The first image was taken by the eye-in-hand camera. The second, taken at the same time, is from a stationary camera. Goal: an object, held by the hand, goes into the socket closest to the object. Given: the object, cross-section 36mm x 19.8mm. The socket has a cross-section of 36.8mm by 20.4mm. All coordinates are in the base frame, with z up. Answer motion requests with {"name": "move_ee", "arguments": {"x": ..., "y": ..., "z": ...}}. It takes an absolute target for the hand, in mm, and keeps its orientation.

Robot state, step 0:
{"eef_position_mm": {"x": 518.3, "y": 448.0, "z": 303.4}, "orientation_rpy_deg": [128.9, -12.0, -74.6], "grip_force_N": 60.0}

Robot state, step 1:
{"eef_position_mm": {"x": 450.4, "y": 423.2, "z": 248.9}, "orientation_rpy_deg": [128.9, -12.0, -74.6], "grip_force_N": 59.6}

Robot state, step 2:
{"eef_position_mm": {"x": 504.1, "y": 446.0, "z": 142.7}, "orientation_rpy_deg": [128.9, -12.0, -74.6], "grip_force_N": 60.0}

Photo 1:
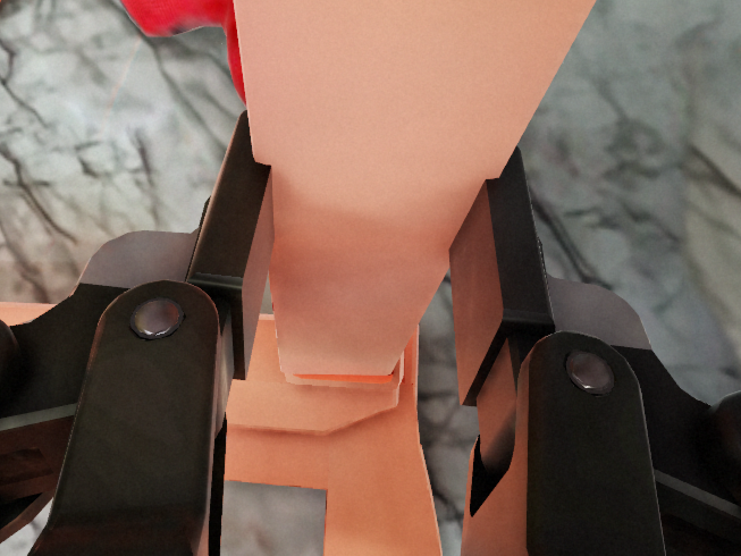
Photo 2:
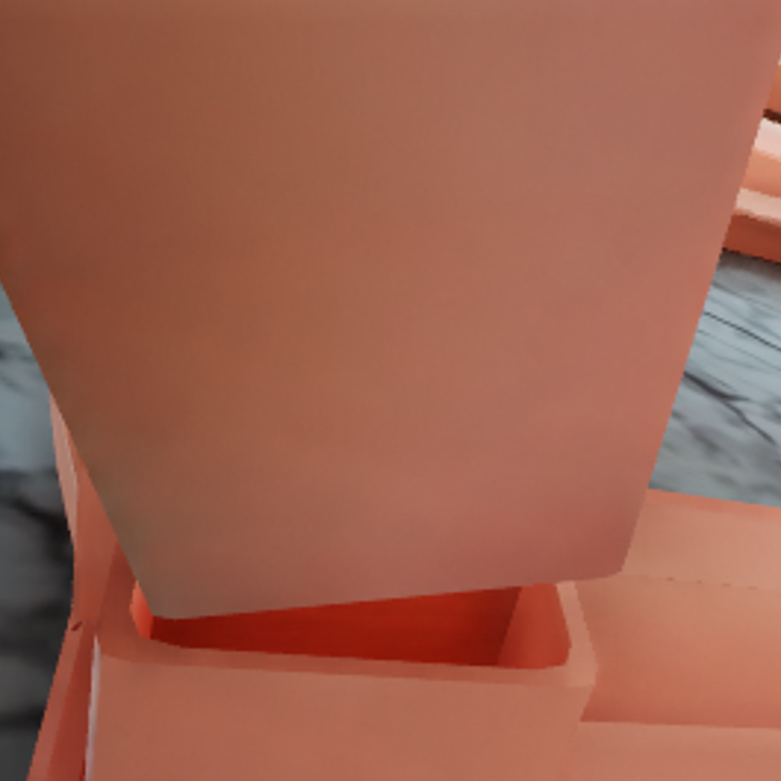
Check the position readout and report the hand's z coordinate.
142.7

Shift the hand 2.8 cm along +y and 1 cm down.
{"name": "move_ee", "arguments": {"x": 504.1, "y": 474.0, "z": 132.7}}
